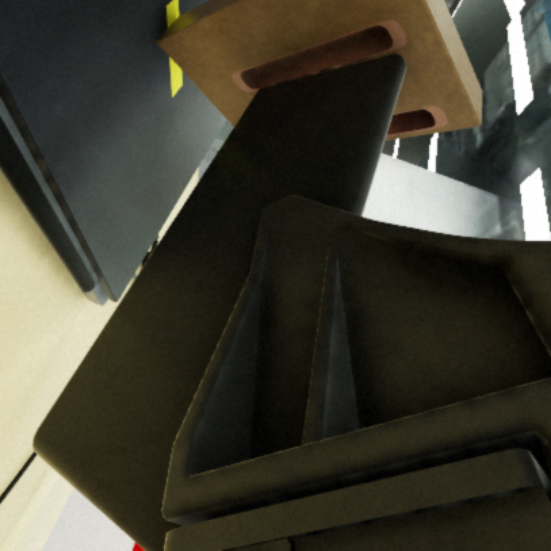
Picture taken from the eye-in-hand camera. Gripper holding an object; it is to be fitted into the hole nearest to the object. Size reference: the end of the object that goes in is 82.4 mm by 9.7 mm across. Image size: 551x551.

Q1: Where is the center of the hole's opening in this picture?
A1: (307, 61)
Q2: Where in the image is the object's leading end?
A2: (325, 76)
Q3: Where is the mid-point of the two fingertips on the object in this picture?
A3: (289, 213)
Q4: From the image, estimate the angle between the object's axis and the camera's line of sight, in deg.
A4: 43.5
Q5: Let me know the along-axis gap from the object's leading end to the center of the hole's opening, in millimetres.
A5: 3.0
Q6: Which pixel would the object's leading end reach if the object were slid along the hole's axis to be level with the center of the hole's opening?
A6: (327, 72)
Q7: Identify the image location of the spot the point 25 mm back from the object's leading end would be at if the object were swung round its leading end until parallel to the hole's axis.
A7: (310, 113)
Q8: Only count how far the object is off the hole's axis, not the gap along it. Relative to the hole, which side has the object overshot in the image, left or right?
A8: Right
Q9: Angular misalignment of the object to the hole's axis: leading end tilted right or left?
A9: Right
